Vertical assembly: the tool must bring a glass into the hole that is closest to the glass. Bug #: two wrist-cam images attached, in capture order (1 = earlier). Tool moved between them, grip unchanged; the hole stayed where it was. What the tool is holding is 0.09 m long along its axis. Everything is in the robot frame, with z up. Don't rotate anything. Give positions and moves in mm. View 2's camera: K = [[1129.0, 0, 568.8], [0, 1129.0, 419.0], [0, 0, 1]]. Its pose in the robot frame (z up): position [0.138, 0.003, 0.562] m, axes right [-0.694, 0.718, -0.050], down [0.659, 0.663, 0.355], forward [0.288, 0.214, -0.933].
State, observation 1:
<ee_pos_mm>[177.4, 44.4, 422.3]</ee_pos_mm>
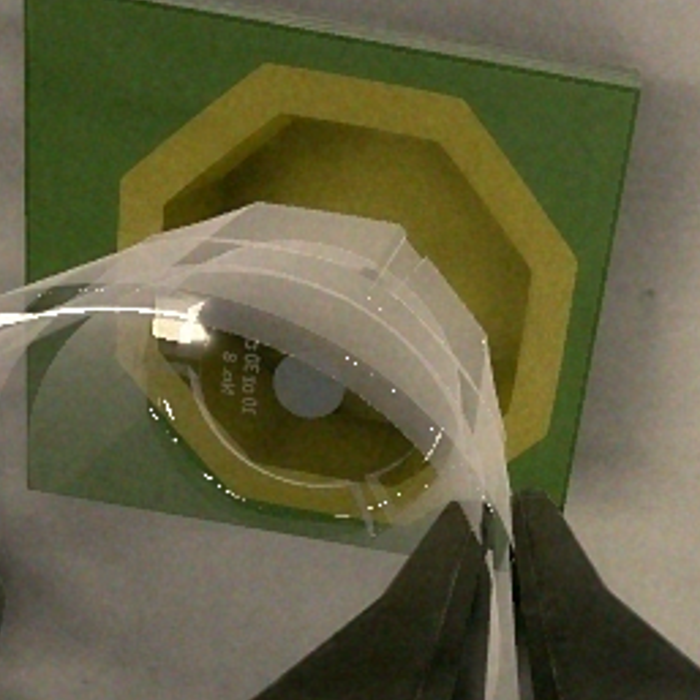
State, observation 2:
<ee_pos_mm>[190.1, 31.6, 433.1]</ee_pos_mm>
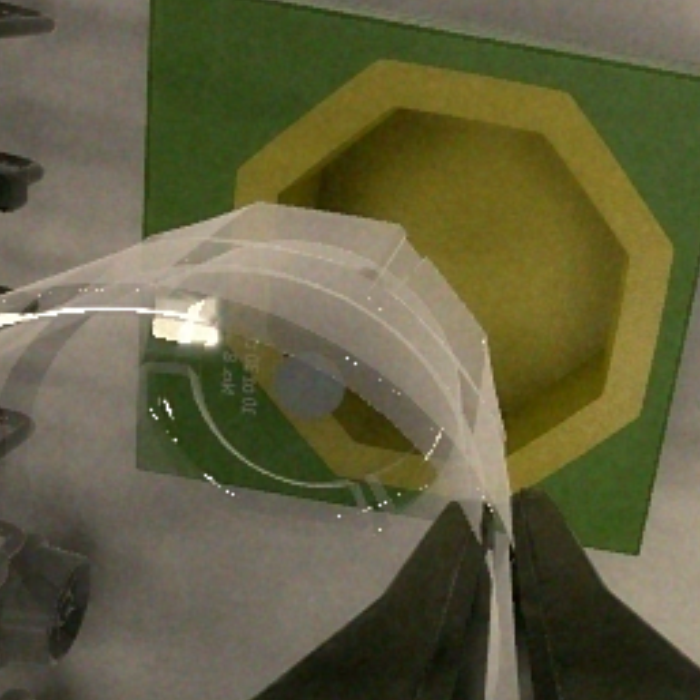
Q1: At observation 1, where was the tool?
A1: [177.4, 44.4, 422.3]
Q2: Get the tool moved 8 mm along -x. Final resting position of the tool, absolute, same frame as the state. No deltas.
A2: [182.1, 31.6, 433.1]
